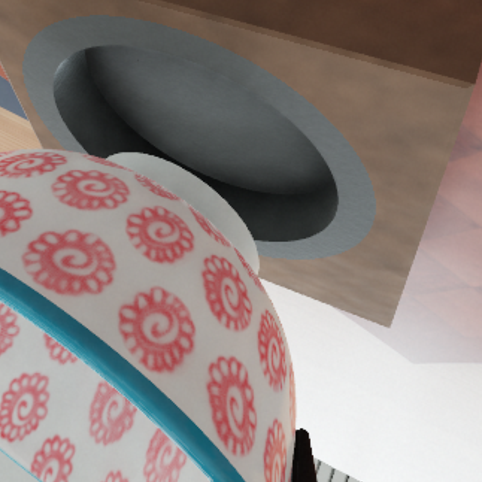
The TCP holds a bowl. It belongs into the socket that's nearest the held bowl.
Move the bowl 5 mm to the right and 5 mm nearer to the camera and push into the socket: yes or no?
No. That move goes the wrong way. Tilt the bowl's tail end 8.7° to the right and 6.4° further from the camera, pivoting on its leading end. Move the bowl 5 mm to the left and 5 mm nearer to the camera. Then guide it straight in.

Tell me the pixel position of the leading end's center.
(177, 221)

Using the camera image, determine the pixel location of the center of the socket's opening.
(188, 155)

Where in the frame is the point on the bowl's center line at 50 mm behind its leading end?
(54, 385)

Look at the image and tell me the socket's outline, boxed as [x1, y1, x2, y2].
[53, 45, 338, 241]

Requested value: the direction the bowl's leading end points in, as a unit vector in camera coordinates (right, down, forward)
[0.50, -0.59, 0.63]

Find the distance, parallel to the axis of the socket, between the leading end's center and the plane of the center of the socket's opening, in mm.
16 mm

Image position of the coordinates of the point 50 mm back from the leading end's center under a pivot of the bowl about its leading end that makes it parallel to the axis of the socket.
(81, 408)

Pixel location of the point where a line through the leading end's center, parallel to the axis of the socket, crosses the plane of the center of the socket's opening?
(202, 171)
